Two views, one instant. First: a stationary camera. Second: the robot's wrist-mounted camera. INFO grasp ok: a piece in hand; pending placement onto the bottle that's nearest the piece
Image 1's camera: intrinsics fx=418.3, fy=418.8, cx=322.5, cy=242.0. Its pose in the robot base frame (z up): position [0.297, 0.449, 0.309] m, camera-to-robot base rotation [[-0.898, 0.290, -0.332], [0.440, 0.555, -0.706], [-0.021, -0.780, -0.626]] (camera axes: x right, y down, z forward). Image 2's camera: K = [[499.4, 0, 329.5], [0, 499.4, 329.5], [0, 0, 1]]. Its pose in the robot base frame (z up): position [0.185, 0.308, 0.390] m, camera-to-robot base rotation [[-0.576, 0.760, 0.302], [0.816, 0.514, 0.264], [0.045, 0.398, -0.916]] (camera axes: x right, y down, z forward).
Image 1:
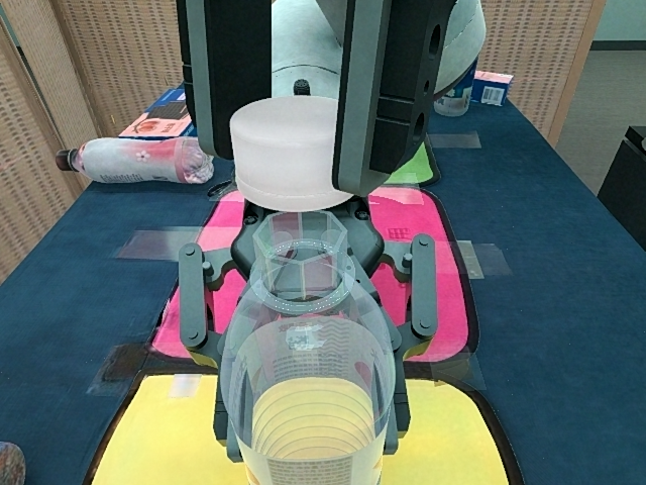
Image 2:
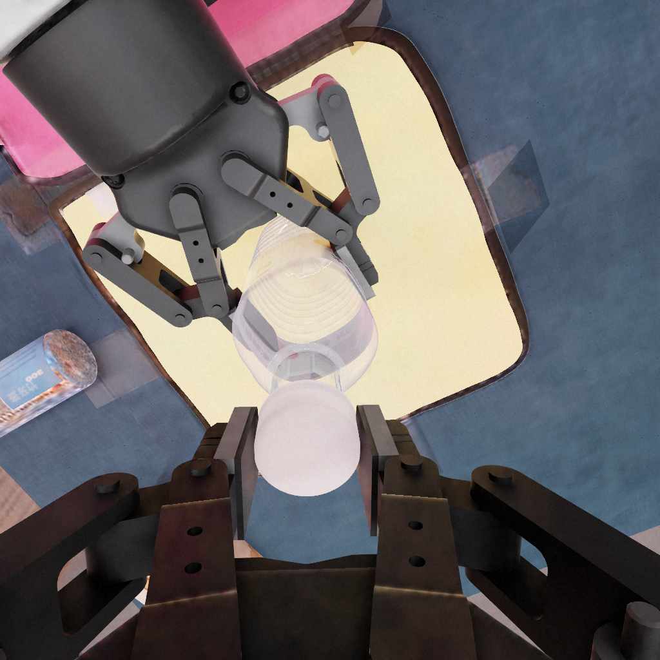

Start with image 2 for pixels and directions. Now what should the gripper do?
Tilt the piece's tail end 3 degrees further from the camera, pivoting on its leading end. Move the piece 1.5 mm further from the camera. Then push it straight on.
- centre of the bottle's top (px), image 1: [300, 232]
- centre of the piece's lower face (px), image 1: [299, 179]
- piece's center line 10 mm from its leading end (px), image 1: [298, 142]
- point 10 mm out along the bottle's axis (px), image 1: [298, 202]
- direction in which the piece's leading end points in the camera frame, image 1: [0.00, 0.80, 0.59]
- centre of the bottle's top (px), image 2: [307, 401]
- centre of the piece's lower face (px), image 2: [307, 423]
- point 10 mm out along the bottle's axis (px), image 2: [307, 416]
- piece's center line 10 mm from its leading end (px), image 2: [307, 441]
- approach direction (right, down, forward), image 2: [-0.05, -0.40, 0.92]
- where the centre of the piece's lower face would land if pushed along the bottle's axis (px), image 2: [307, 397]
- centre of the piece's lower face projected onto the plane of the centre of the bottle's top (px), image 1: [302, 229]
